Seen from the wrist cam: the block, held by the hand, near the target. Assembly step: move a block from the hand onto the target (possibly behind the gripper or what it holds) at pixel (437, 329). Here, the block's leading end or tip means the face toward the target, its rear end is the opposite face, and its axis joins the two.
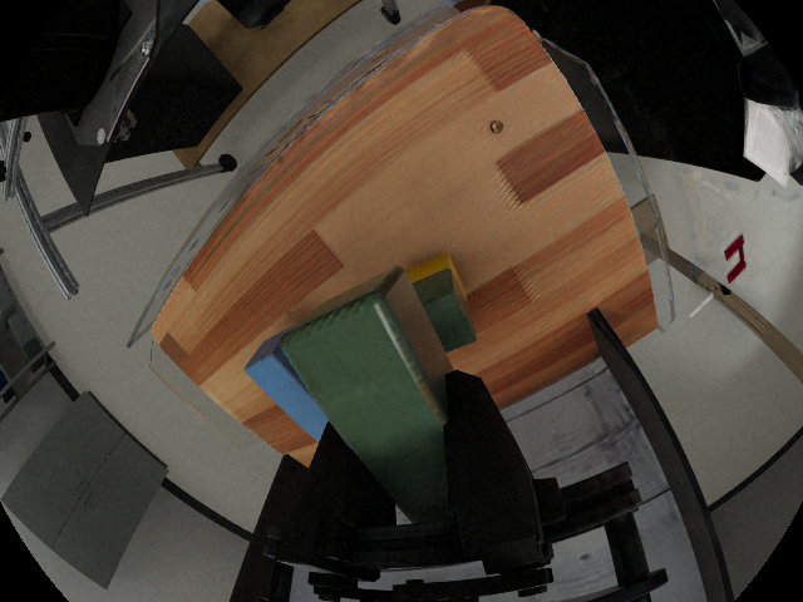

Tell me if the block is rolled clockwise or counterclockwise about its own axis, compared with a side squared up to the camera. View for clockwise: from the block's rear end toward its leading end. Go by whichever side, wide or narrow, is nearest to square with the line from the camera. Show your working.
Across its leading end, its midline runs from (384, 409) to (462, 383)
Square to the camera, that would run from (378, 388) to (464, 404)
So it's rolled about 35° counterclockwise
Final answer: Counterclockwise

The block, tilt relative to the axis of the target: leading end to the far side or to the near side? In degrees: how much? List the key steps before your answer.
If it were straight, the block would be seen about 46° from end-on
It's seen about 36° from end-on
Its rear end leans 46 - 36 = 10° to the near side, so its leading end points to the far side
Final answer: Far side, 10°

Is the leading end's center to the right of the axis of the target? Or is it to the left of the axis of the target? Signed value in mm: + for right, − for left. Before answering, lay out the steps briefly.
Leading end at (421, 397), target at (437, 329)
Gap along the axis ≈ 43.0 mm
Pushed straight on, it lands at (424, 328)
Its miss has a component of 12.2 px left
Scale that way ≈ 2.2 px/mm
Offset = 12.2 / 2.2 = 5.5 mm
Final answer: -5.5

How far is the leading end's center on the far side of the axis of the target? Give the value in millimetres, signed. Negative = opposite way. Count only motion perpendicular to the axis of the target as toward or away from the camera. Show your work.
Leading end at (421, 397), target at (437, 329)
Gap along the axis ≈ 43.0 mm
Pushed straight on, it lands at (424, 328)
Its miss has a component of 0.8 px to the near side
Scale that way ≈ 1.84 px/mm
Offset = 0.8 / 1.84 = 0.4 mm
Final answer: -0.4

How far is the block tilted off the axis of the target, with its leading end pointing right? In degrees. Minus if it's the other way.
5

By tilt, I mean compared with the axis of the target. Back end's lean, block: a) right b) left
b

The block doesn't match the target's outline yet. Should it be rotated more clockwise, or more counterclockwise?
It should be rotated more counterclockwise.

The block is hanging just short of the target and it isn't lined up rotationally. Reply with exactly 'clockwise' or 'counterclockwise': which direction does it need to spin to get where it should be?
counterclockwise

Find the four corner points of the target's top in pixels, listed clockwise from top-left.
(392, 318), (451, 289), (479, 339), (424, 363)

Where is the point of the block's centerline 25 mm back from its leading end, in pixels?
(411, 448)

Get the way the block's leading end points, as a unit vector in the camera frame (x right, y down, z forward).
[0.17, -0.30, 0.94]
